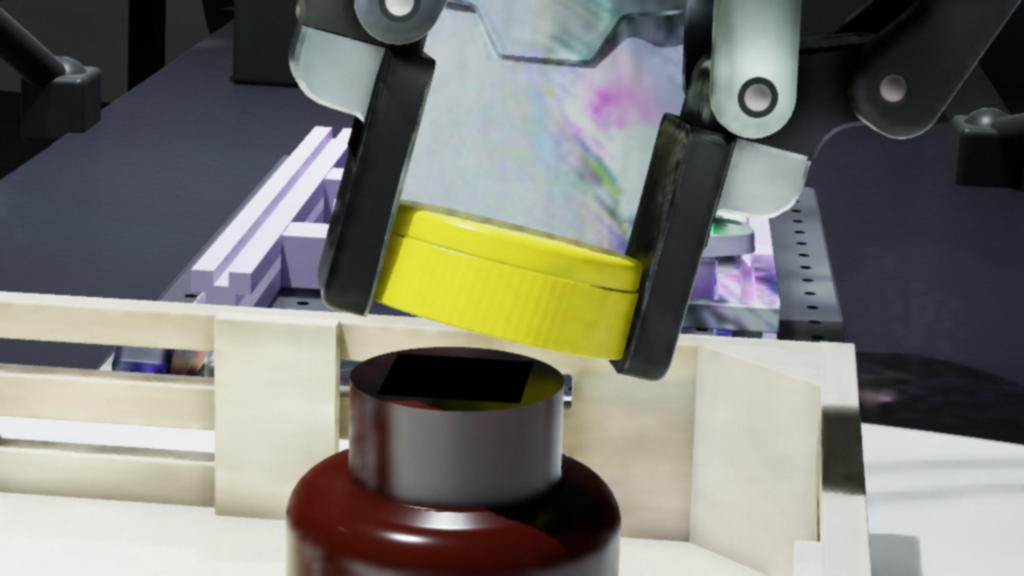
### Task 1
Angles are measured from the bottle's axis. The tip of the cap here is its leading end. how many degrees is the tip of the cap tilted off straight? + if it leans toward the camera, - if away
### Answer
+11°
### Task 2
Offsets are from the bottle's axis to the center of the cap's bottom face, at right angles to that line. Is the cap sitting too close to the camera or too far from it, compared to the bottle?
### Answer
Too close
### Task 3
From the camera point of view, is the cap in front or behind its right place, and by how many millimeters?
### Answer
In front, 1.9 mm
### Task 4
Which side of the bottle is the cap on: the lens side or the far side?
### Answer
the lens side
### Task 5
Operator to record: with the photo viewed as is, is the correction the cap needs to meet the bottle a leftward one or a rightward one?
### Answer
Leftward
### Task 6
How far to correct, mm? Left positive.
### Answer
4.9 mm
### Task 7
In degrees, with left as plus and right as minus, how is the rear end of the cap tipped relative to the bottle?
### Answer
-13°
